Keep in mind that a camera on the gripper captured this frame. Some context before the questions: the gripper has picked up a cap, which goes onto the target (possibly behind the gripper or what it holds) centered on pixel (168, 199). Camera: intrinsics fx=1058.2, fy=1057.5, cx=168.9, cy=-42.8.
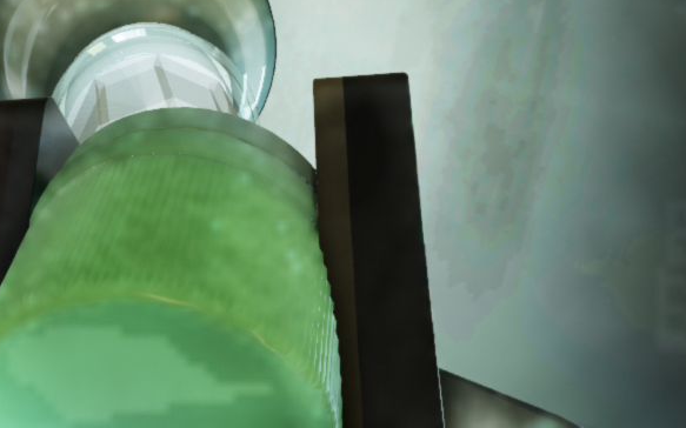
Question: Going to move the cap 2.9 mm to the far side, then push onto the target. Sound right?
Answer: No. Swing the cap's tail end 18 degrees right and 9 degrees to the near side, pivoting on its leading end. Then make that move, and guide it straight on.
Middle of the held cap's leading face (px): (193, 238)
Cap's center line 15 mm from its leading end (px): (162, 364)
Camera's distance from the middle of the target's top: 10.8 cm
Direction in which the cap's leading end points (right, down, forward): [0.17, -0.35, 0.92]
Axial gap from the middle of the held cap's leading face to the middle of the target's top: 17.6 mm
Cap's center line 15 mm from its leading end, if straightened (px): (219, 322)
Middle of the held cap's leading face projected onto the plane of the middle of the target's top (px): (172, 169)
